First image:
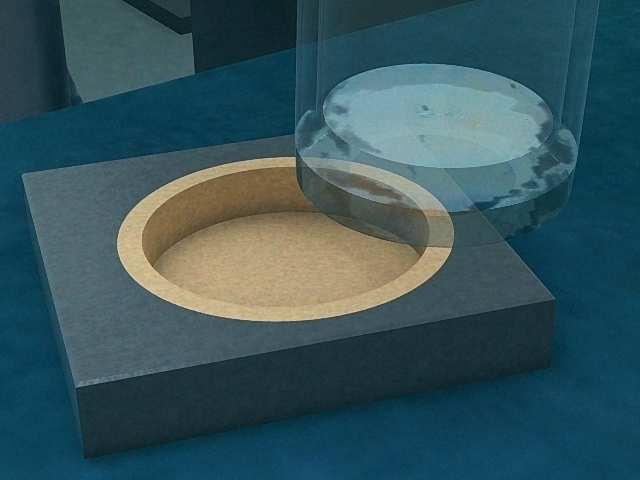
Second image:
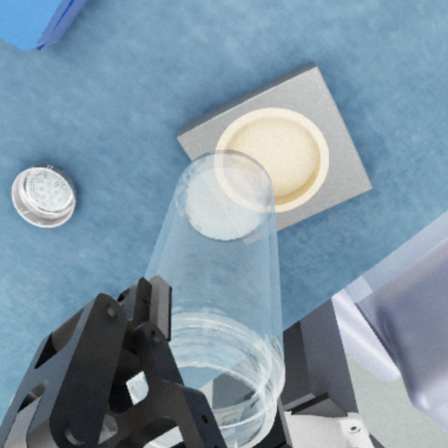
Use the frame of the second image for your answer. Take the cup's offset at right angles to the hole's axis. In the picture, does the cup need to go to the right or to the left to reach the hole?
It needs to go to the right.

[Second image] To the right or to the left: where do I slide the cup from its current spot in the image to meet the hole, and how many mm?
To the right, 33.7 mm

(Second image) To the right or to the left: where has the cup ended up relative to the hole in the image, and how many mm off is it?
To the left, 33.7 mm

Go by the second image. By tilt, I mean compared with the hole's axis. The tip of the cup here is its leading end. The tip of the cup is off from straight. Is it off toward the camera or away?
away

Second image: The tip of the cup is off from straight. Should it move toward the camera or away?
toward

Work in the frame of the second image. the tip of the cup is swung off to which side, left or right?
right

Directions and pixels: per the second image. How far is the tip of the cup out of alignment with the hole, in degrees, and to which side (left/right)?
3 degrees, right

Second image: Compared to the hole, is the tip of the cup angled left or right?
Right.

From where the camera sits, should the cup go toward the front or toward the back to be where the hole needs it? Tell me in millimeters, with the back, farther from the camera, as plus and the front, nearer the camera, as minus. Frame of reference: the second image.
-17.3 mm

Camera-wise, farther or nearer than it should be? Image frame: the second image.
Farther

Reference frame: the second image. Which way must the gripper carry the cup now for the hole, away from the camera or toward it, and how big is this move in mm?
Toward the camera, 17.3 mm.
